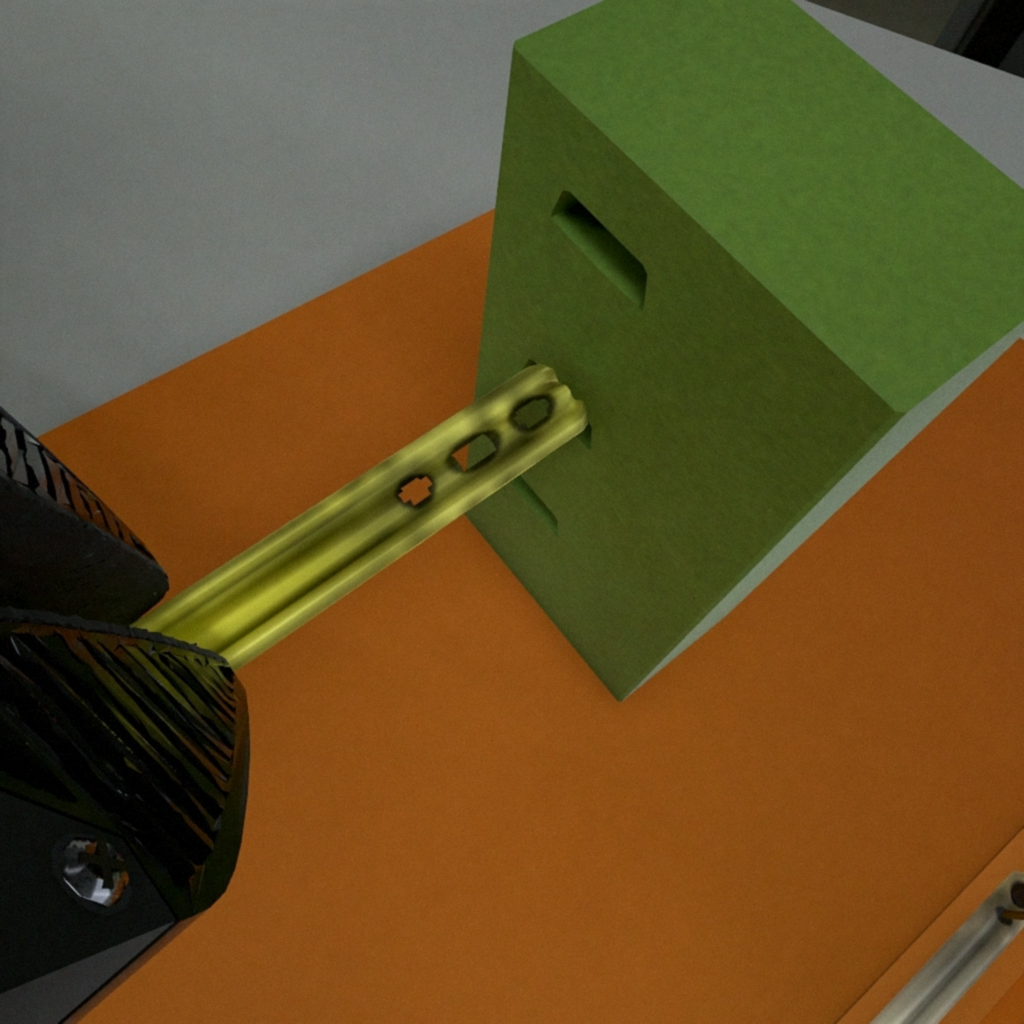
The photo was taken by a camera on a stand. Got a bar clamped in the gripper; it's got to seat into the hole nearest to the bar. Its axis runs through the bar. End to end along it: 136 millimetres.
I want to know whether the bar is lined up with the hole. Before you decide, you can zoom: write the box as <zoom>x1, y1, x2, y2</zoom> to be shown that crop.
<zoom>180, 10, 720, 550</zoom>
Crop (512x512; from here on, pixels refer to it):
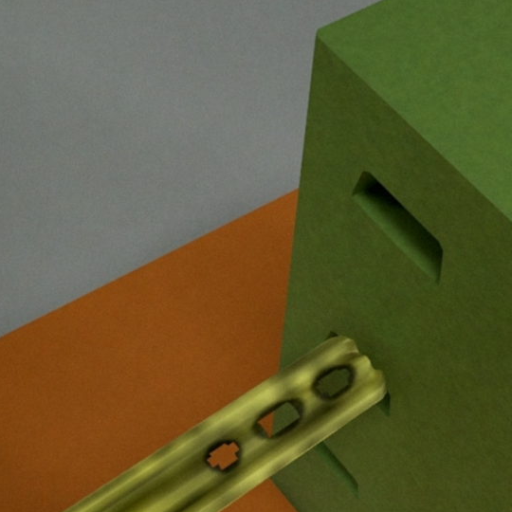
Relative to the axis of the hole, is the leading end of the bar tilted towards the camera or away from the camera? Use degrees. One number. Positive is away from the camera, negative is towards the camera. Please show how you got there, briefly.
Leading end at (367, 358)
30 mm back along its center line: (215, 460)
If it were straight, that would be at (214, 456)
The difference has a component of 1.7 px away from the camera
At about 1.64 px/mm, that's 1.7 / 1.64 = 1.0 mm
Its rear end leans asin(1.0 / 30) = 2° that way, so its leading end points towards the camera
Answer: -2
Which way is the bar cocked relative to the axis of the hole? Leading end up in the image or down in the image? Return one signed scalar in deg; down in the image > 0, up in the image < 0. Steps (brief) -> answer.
Leading end at (367, 358)
30 mm back along its center line: (215, 460)
If it were straight, that would be at (214, 456)
The difference has a component of 3.7 px down in the image
At about 6.71 px/mm, that's 3.7 / 6.71 = 0.6 mm
Its rear end leans asin(0.6 / 30) = 1° that way, so its leading end points up in the image
Answer: -1
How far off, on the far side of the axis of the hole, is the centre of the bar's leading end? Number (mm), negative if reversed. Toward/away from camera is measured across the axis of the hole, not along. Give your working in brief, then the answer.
Leading end at (367, 358), hole at (357, 371)
Gap along the axis ≈ 2.6 mm
Pushed straight in, it lands at (379, 350)
Its miss has a component of 29.1 px towards the camera
Scale that way ≈ 2.7 px/mm
Offset = 29.1 / 2.7 = 10.8 mm
Answer: -10.8
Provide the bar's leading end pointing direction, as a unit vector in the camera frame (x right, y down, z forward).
[0.78, -0.55, 0.30]
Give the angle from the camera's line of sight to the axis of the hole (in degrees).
64°
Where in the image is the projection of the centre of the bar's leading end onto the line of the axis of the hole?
(346, 378)
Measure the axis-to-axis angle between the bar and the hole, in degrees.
2°
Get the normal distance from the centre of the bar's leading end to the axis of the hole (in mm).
10.8 mm
